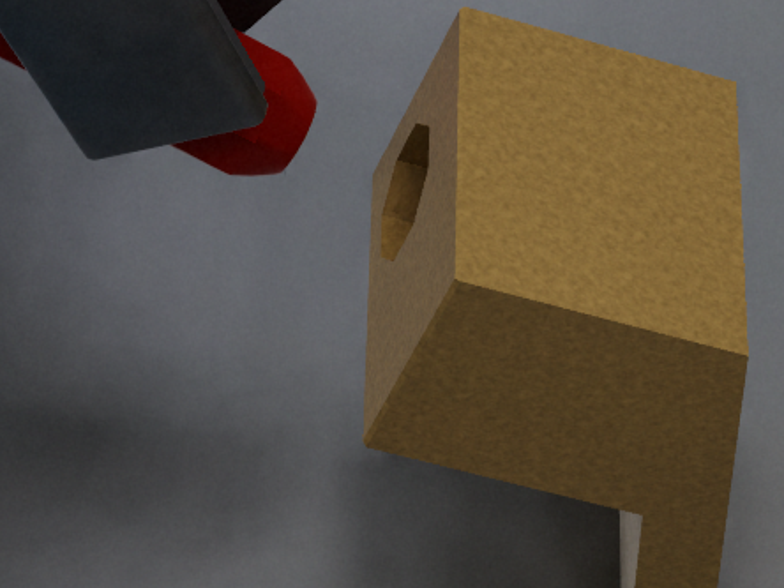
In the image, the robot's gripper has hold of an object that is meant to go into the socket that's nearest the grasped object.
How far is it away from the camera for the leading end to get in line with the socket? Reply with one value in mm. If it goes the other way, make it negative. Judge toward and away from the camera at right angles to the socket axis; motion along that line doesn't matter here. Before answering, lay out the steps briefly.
Leading end at [297, 137], socket at [404, 191]
Gap along the axis ≈ 14.8 mm
Pushed straight in, it lands at [404, 165]
Its miss has a component of 7.2 px farther from the camera
Scale that way ≈ 1.79 px/mm
Offset = 7.2 / 1.79 = 4.0 mm
So: -4.0
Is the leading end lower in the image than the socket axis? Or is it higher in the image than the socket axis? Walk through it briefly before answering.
Leading end at [297, 137], socket at [404, 191]
Gap along the axis ≈ 14.8 mm
Pushed straight in, it lands at [404, 165]
Its miss has a component of 25.2 px up in the image
Scale that way ≈ 7.61 px/mm
Offset = 25.2 / 7.61 = 3.3 mm
So: Higher
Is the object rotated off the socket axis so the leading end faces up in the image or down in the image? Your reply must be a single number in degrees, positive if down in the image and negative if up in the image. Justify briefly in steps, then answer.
Leading end at [297, 137]
10 mm back along its center line: [230, 102]
If it were straight, that would be at [225, 117]
The difference has a component of 16.4 px up in the image
At about 7.68 px/mm, that's 16.4 / 7.68 = 2.1 mm
Its tail end leans asin(2.1 / 10) = 12° that way, so its leading end points down in the image
So: 12
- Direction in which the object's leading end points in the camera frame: [0.87, 0.44, 0.23]
